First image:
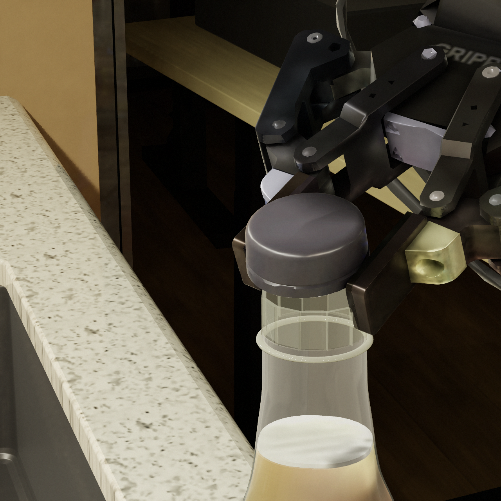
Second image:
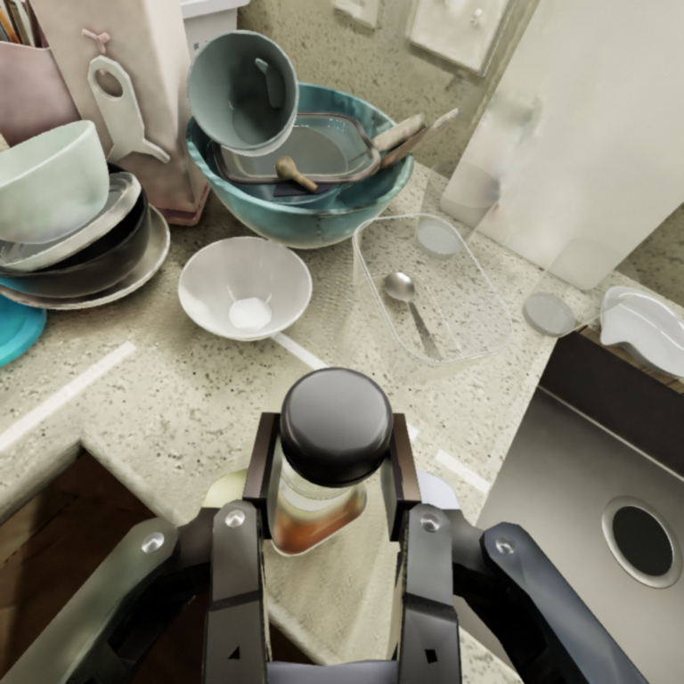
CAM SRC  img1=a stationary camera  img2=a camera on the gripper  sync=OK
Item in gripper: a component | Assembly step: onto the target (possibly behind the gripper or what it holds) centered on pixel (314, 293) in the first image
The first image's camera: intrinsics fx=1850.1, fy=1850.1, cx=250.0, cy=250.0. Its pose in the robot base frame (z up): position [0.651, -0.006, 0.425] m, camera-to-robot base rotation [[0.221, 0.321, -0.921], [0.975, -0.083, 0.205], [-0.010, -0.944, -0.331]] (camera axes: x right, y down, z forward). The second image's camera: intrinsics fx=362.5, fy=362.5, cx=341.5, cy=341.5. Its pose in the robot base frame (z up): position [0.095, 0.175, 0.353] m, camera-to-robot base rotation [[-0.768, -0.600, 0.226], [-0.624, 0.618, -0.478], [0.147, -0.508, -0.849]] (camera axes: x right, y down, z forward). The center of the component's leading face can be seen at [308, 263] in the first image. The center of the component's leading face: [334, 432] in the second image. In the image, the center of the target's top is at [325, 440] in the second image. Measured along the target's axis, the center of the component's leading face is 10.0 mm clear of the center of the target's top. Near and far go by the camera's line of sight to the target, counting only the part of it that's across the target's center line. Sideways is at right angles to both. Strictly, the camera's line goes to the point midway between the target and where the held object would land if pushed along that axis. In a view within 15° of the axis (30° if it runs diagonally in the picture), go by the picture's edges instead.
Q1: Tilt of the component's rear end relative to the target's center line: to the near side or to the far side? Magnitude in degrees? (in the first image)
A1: Near side, 14°

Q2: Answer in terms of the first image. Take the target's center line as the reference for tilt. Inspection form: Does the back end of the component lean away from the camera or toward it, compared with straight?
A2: The back end leans 14° toward the camera.
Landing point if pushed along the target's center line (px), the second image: [331, 440]
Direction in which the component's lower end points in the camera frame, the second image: [-0.06, 0.70, 0.71]

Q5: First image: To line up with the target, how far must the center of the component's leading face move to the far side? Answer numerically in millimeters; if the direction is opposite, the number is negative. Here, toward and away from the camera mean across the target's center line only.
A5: -1.2

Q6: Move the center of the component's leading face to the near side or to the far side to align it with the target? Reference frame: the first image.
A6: Near side
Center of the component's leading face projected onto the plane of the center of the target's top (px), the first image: [308, 292]

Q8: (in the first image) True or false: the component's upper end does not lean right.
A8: true
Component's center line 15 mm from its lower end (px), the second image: [336, 409]
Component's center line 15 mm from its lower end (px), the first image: [305, 224]
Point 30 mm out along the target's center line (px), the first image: [314, 205]
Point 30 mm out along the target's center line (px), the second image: [336, 414]

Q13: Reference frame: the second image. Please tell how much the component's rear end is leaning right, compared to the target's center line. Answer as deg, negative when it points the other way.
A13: -9

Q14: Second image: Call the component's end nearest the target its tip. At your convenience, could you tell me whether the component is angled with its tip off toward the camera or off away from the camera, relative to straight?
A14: Toward

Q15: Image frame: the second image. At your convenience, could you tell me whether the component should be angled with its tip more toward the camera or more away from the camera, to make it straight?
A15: Away
